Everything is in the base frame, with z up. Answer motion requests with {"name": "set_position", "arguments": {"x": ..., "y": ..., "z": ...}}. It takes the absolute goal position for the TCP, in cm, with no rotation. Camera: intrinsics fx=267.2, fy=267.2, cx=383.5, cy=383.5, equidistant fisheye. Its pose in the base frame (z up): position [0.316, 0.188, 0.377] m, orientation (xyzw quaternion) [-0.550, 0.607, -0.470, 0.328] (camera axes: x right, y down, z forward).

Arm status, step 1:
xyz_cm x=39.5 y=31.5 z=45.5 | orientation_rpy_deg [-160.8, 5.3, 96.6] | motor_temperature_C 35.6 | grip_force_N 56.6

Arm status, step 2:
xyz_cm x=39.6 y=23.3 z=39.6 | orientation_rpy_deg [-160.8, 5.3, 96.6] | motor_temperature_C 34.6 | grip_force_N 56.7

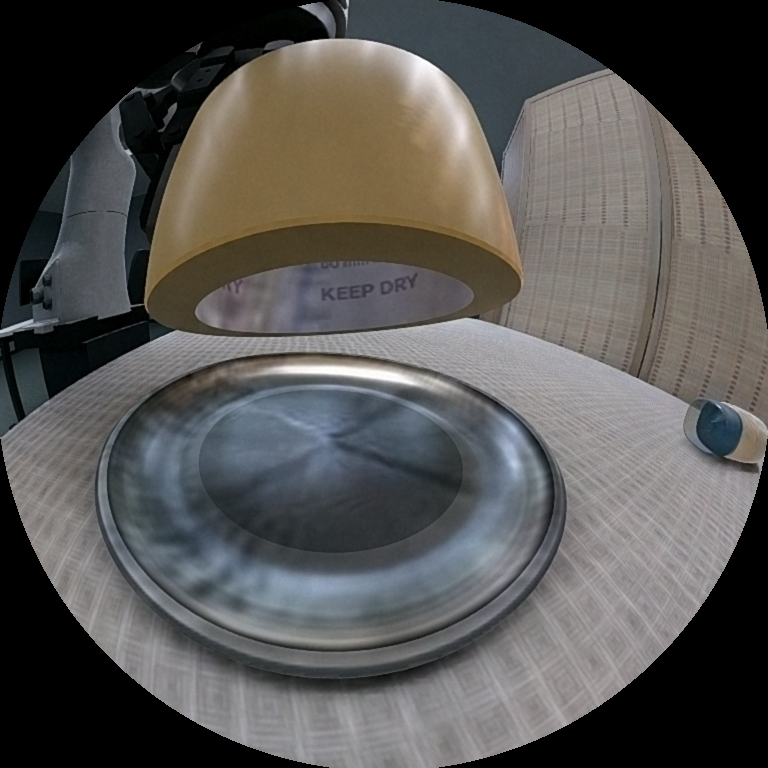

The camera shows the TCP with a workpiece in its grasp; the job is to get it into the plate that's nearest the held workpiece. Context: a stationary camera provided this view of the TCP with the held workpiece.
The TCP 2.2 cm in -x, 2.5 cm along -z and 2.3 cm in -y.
{"name": "set_position", "arguments": {"x": 37.4, "y": 21.0, "z": 37.1}}
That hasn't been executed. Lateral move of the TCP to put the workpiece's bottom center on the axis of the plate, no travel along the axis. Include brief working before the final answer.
Now at x=39.6 y=23.3 z=39.6
Move by x=-0.1 y=-0.1 z=0.0
x: 39.6 - 0.1 = 39.5
y: 23.3 - 0.1 = 23.2
z: 39.6 + 0.0 = 39.6
=> {"name": "set_position", "arguments": {"x": 39.5, "y": 23.2, "z": 39.6}}
